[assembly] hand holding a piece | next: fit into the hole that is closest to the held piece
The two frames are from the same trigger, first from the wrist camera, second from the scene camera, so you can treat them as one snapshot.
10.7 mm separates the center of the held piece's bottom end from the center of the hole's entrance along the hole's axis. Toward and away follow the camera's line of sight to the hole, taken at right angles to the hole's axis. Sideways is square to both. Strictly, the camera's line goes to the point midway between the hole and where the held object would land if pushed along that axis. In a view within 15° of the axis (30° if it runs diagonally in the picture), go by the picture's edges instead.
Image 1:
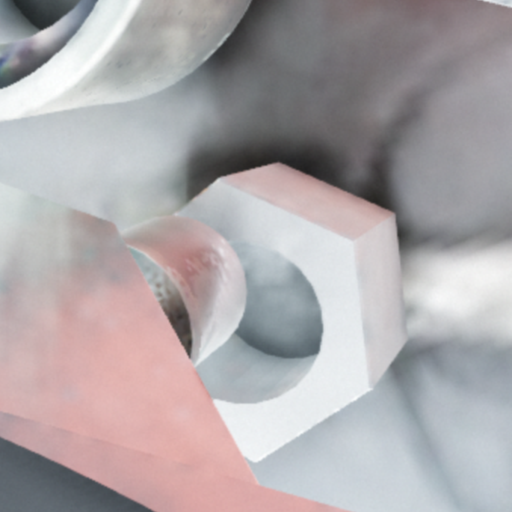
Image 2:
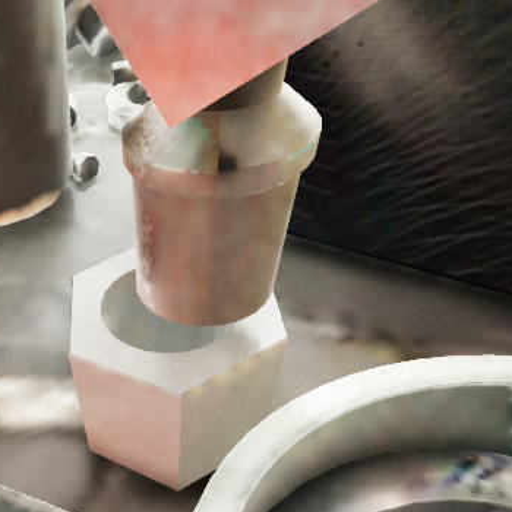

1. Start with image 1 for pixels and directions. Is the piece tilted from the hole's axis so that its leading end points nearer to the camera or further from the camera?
Nearer

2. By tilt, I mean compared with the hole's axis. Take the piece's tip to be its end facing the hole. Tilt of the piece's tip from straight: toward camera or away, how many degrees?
Toward, 2°

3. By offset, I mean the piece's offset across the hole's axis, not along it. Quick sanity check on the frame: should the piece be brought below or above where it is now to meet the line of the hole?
Below

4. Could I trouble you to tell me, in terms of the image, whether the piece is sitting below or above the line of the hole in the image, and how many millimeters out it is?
Above, 8.4 mm

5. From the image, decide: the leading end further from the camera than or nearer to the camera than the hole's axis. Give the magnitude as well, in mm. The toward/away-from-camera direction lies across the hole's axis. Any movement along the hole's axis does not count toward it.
0.9 mm further
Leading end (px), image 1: (175, 287)
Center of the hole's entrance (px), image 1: (236, 323)
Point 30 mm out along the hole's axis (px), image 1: (160, 375)
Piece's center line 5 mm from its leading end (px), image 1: (160, 295)
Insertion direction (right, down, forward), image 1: [0.38, -0.17, 0.91]
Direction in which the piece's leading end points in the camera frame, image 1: [0.40, -0.20, 0.90]
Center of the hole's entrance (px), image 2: (168, 303)
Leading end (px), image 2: (202, 281)
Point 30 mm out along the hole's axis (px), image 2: (169, 137)
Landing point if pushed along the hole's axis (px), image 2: (199, 331)
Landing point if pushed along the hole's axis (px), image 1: (201, 274)
